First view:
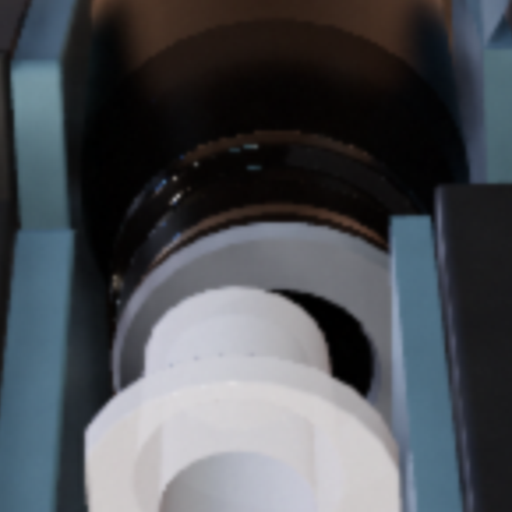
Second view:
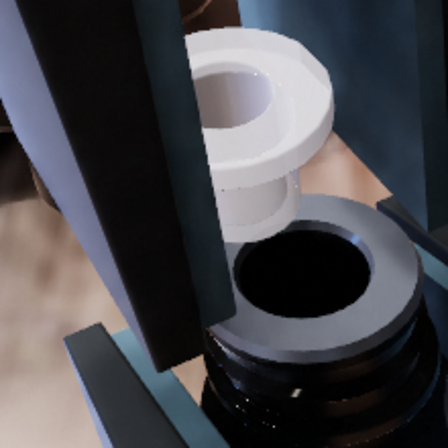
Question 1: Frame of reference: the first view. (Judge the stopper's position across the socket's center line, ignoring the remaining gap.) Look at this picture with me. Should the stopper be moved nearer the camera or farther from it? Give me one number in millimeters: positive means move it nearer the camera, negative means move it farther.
-4.7 mm
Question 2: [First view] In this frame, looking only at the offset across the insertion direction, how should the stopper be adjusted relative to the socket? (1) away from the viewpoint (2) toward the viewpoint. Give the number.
1
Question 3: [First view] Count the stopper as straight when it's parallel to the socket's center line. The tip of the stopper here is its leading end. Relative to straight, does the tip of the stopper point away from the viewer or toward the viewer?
toward
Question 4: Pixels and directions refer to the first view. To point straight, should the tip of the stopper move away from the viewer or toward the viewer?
away
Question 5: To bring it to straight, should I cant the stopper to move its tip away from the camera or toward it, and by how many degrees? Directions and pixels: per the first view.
Tip away from the camera, 5°
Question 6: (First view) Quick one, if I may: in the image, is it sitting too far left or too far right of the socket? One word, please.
left
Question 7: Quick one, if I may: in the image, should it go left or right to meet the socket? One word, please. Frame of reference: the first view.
right
